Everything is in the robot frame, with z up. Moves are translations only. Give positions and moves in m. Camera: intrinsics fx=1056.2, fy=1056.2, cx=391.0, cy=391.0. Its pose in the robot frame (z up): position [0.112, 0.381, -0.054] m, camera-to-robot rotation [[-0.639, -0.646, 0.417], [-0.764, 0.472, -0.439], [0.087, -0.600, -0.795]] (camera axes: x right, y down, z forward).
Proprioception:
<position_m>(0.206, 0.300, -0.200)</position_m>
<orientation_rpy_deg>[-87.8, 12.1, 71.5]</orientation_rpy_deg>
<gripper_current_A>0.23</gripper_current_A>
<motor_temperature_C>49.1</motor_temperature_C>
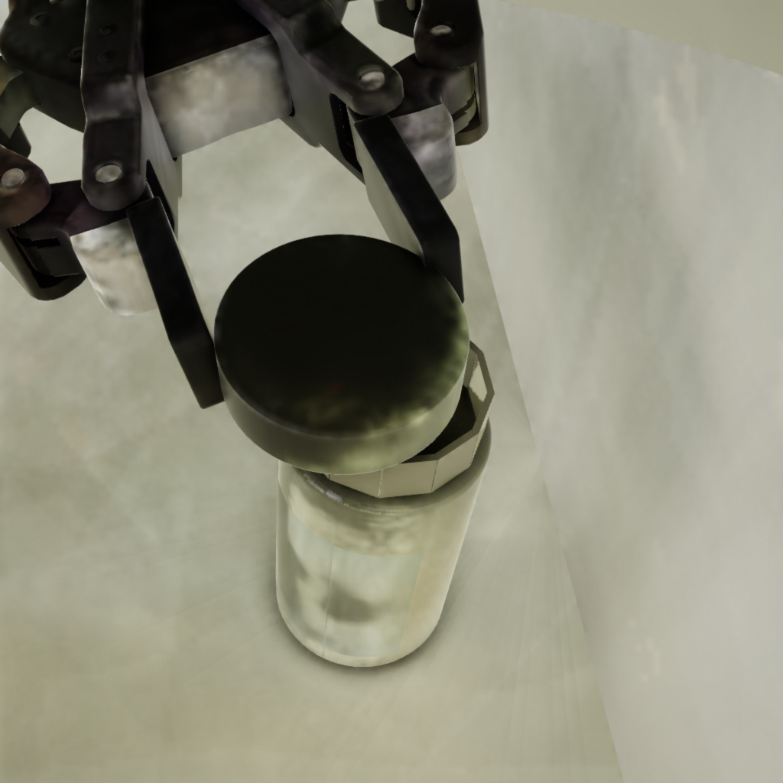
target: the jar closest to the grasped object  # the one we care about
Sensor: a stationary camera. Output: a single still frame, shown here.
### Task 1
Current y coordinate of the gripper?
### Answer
0.300 m

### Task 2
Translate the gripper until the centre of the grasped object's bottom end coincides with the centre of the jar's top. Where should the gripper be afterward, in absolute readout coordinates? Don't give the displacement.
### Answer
(0.201, 0.291, -0.205)
